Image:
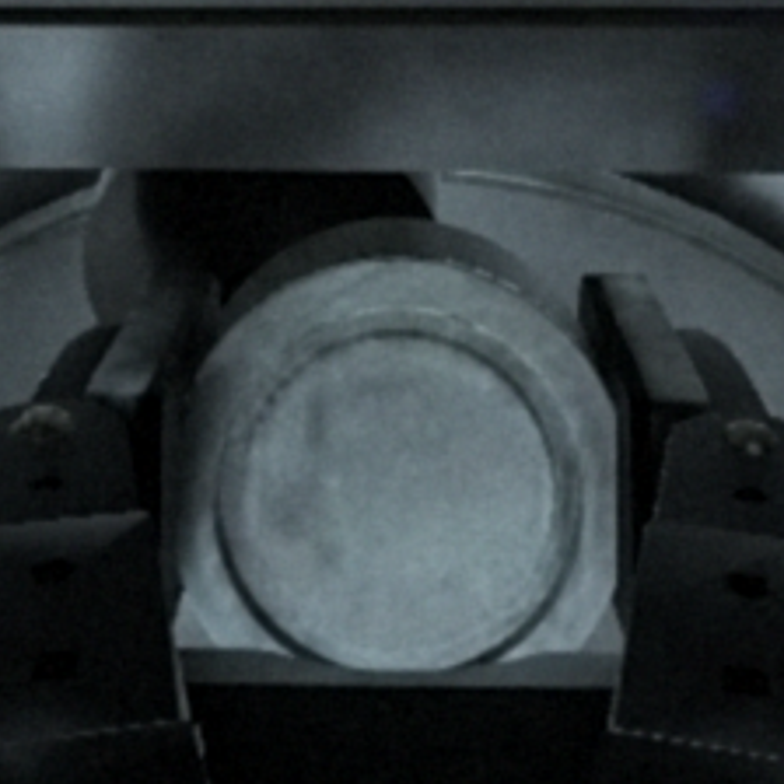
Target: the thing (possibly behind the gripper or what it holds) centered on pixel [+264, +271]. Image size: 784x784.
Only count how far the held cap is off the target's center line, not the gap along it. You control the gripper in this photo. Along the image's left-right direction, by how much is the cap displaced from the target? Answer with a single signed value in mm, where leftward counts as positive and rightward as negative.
-14.1 mm
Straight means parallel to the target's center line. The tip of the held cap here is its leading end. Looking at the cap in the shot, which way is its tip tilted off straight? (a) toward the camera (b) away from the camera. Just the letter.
b
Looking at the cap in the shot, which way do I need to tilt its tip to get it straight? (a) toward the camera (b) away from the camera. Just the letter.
a
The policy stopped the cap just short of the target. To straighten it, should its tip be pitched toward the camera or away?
Its tip should be pitched toward the camera.
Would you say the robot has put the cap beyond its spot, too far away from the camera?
No
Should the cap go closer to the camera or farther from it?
Farther
